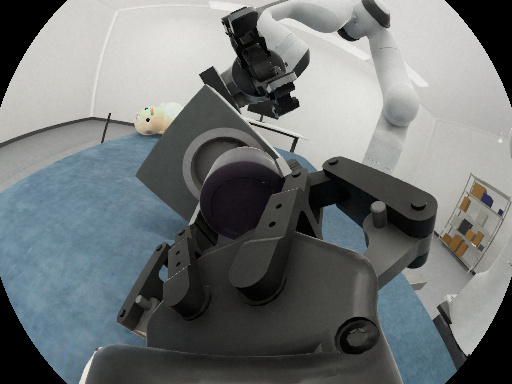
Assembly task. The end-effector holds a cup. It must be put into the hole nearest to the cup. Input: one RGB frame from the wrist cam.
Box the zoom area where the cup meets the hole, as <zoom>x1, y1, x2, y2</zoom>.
<zoom>140, 70, 320, 250</zoom>
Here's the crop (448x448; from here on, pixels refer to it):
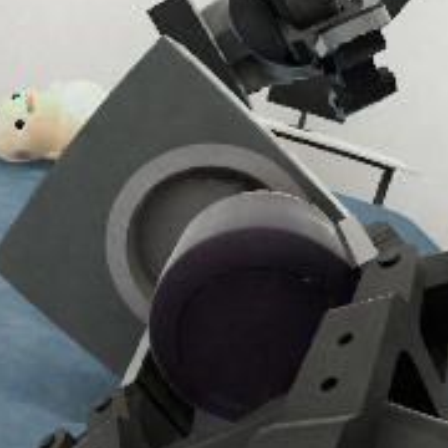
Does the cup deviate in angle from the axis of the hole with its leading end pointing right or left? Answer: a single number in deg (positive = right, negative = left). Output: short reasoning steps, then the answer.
Leading end at (263, 277)
30 mm back along its center line: (261, 320)
If it were straight, that would be at (261, 320)
The difference has a component of 0.4 px right
At about 3.77 px/mm, that's 0.4 / 3.77 = 0.1 mm
Its rear end leans asin(0.1 / 30) = 0° that way
=> 0
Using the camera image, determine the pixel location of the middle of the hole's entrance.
(211, 253)
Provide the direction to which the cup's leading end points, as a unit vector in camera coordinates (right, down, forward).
[-0.03, -0.43, 0.90]
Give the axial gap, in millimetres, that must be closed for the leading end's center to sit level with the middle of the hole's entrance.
9.4 mm
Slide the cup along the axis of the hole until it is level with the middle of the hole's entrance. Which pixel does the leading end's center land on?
(263, 267)
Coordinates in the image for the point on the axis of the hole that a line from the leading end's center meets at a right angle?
(207, 263)
